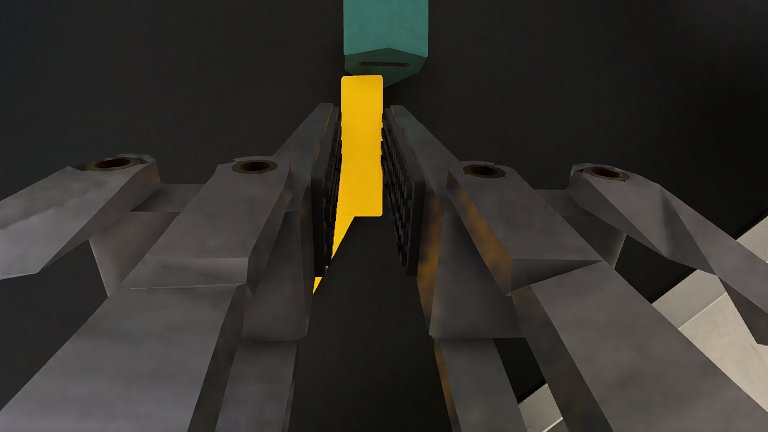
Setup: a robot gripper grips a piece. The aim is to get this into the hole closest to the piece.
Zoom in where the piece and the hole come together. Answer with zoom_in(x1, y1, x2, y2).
zoom_in(270, 30, 460, 220)
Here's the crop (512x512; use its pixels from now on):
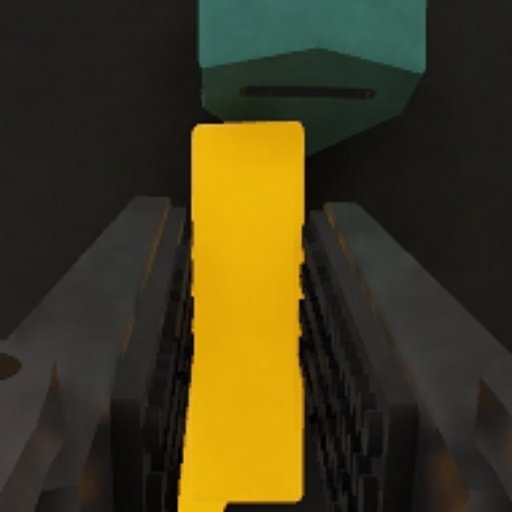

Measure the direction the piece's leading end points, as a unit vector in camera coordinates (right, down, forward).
[0.00, -1.00, 0.06]

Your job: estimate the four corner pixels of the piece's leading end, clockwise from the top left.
(191, 121), (302, 117), (304, 127), (195, 130)

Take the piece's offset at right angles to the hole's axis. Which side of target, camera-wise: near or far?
Far.

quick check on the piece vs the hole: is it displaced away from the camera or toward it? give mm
away from the camera, 7 mm

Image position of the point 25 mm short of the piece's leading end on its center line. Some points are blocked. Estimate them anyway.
(246, 307)

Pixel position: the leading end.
(248, 124)

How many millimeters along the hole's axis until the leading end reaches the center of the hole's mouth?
2 mm

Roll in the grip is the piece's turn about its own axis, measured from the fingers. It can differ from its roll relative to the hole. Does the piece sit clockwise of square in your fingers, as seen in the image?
No

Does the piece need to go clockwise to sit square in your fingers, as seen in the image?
Yes

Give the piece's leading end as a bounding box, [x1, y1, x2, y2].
[191, 117, 304, 130]

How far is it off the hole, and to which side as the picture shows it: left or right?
8 mm to the left

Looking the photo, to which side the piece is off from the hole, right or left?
Left

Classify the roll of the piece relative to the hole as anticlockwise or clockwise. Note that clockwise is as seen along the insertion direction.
Anticlockwise

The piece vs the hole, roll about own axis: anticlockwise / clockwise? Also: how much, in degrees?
9° anticlockwise

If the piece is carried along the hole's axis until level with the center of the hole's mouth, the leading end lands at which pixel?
(247, 109)

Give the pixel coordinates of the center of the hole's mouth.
(308, 92)

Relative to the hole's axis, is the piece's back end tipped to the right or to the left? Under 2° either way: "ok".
ok

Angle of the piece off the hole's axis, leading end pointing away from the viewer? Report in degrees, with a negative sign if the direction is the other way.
8

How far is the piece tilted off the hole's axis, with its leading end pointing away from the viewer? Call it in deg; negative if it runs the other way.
8
